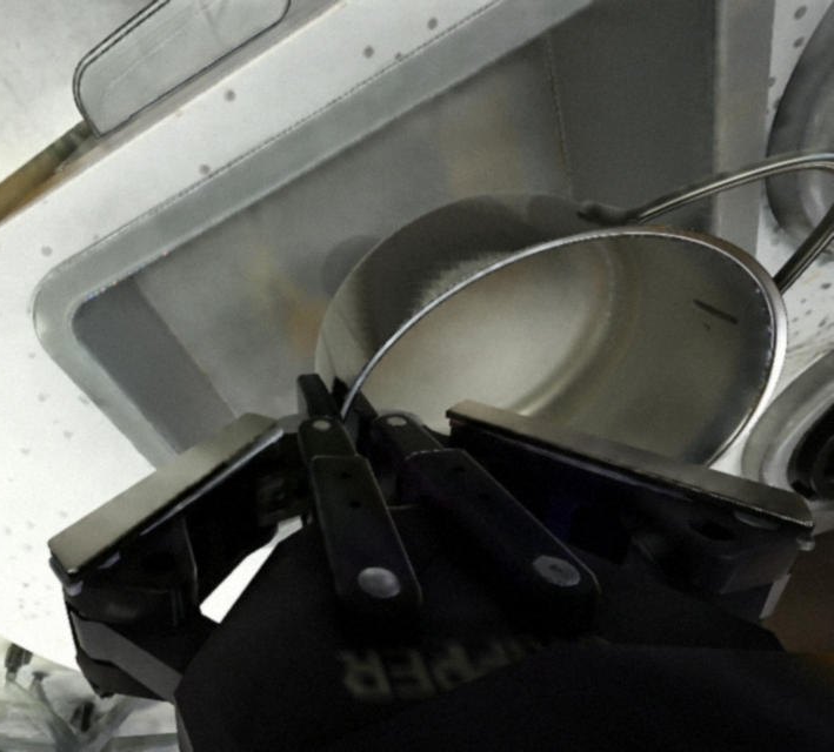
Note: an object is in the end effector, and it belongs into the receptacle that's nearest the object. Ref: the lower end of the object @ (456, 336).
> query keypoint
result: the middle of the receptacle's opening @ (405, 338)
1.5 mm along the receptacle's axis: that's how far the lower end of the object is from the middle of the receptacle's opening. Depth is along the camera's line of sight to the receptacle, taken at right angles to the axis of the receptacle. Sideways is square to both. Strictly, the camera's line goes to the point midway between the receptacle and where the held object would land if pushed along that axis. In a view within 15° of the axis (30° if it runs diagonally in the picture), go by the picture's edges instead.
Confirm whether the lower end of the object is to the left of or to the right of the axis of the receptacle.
right
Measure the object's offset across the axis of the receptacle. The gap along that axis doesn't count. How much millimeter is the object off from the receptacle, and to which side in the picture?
15.7 mm to the right
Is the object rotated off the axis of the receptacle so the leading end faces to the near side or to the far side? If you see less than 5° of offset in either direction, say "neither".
neither
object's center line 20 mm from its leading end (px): (479, 364)
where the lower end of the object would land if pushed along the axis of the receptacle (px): (454, 335)
